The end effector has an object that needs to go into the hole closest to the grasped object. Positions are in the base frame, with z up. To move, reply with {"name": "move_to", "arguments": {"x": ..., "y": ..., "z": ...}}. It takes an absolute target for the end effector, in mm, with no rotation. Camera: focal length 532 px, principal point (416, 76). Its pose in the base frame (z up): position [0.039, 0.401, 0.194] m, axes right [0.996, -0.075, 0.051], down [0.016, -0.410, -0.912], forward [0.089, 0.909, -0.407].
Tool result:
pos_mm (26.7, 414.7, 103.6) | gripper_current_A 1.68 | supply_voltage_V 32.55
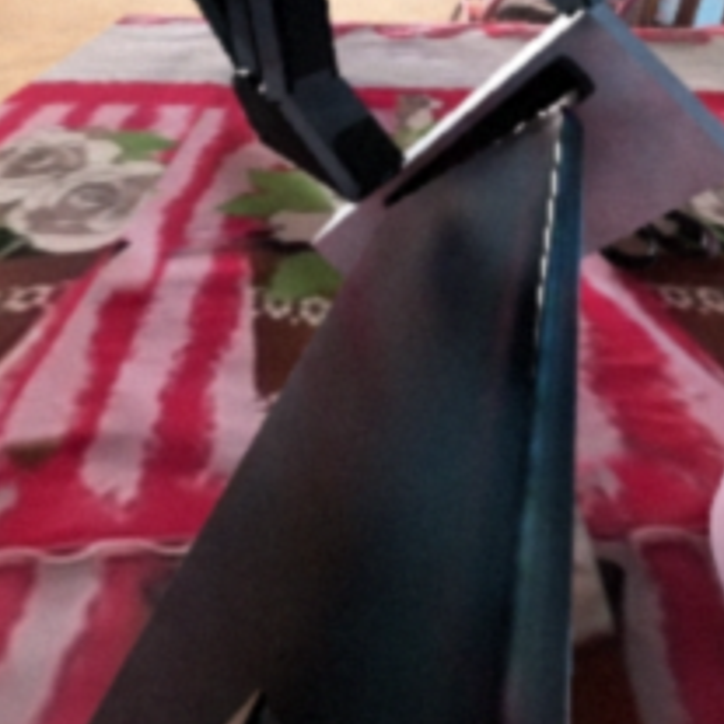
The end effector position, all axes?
(26.7, 414.7, 103.6)

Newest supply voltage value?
32.55 V
